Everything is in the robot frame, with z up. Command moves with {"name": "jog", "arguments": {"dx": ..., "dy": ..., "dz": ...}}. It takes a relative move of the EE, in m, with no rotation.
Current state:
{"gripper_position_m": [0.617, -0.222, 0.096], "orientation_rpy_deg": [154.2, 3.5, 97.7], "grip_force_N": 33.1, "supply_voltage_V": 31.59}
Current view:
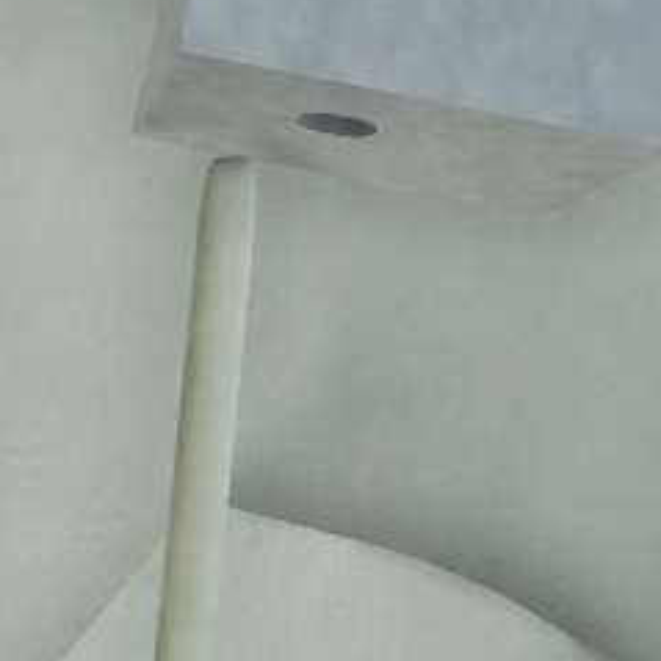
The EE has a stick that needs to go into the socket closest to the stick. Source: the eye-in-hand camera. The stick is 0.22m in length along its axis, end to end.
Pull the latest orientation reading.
[154.2, 3.5, 97.7]

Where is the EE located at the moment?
[0.617, -0.222, 0.096]
